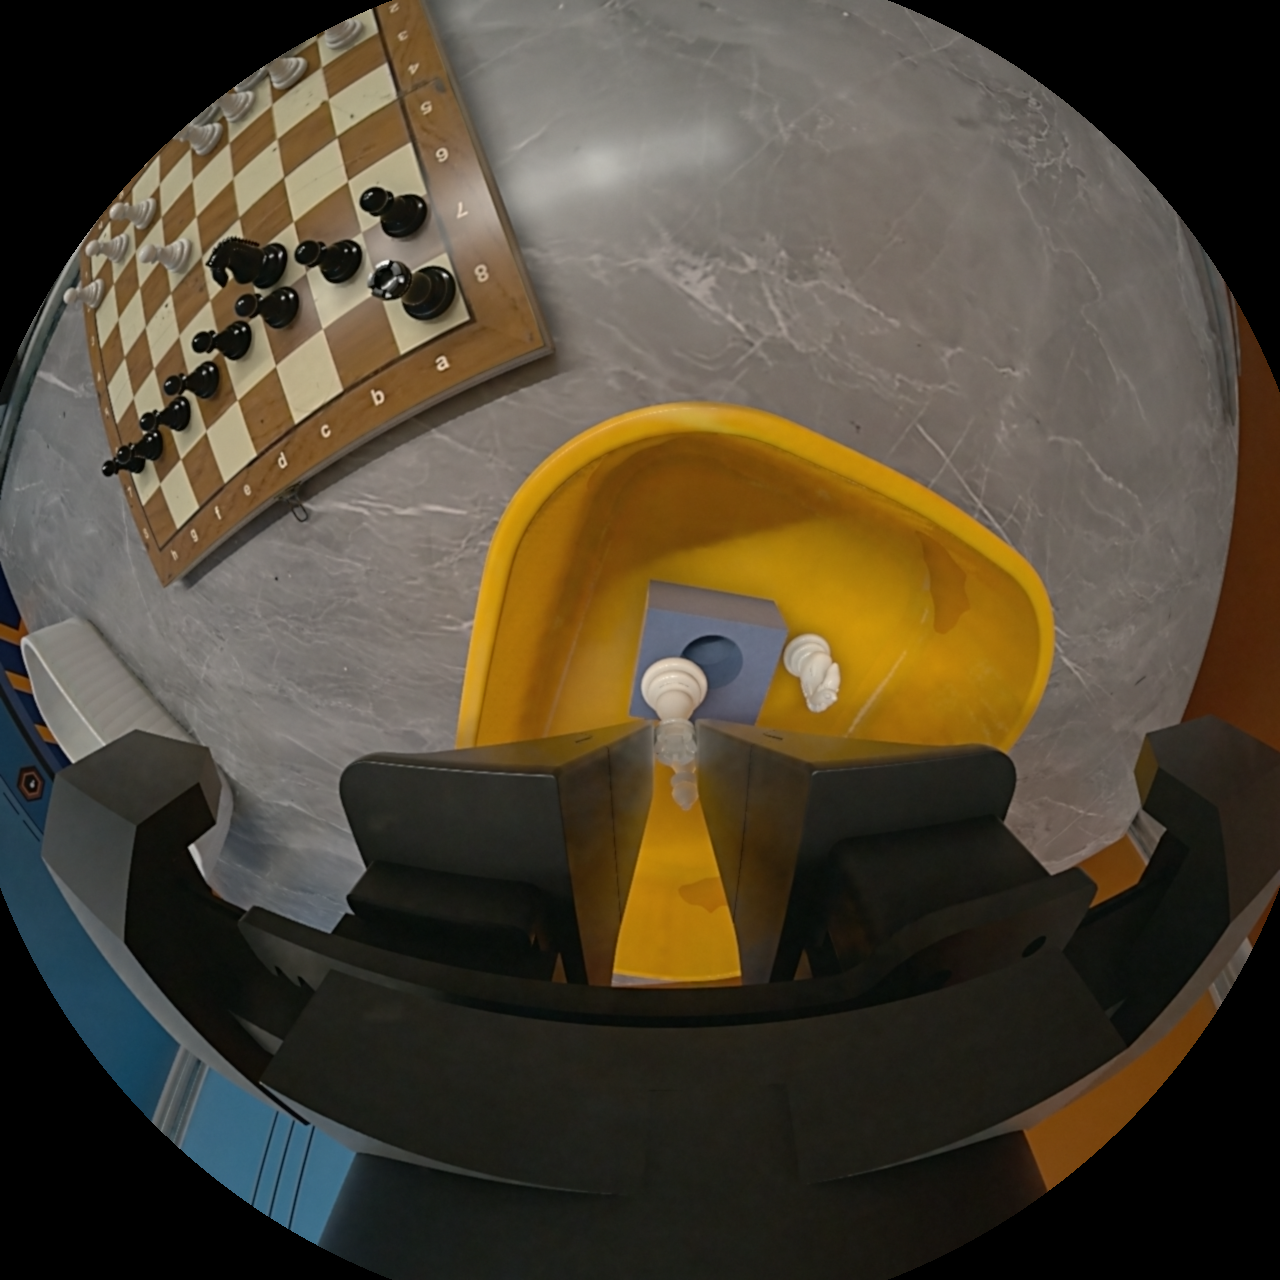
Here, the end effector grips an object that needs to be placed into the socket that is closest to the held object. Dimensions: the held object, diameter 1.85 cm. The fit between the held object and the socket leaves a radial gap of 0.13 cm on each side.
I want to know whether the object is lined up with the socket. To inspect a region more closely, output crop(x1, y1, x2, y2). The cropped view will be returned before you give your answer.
crop(540, 530, 780, 770)
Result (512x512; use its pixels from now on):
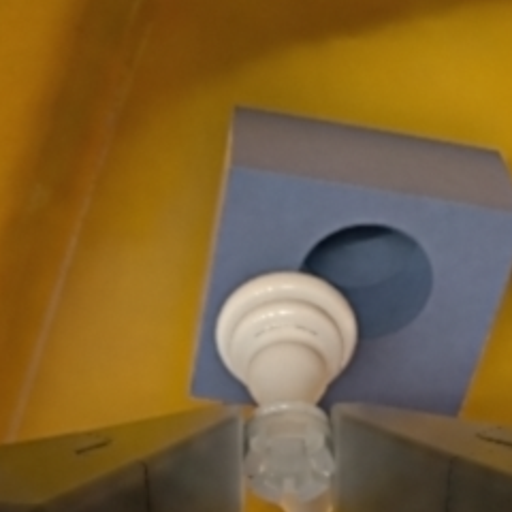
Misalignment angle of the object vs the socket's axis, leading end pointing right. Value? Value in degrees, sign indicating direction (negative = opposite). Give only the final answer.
0.4
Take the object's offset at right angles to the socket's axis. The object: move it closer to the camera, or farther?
Farther
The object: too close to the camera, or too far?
Too close
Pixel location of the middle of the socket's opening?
x=365, y=283
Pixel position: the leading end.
x=286, y=327
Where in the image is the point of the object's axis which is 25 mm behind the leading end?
x=288, y=451
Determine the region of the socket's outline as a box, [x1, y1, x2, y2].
[296, 223, 433, 340]
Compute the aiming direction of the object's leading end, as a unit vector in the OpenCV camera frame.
[0.05, -0.49, 0.87]
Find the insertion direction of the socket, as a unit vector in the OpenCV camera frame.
[0.04, -0.49, 0.87]
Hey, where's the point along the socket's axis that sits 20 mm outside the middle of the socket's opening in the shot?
x=377, y=361
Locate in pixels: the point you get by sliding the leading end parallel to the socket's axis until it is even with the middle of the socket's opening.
x=283, y=256
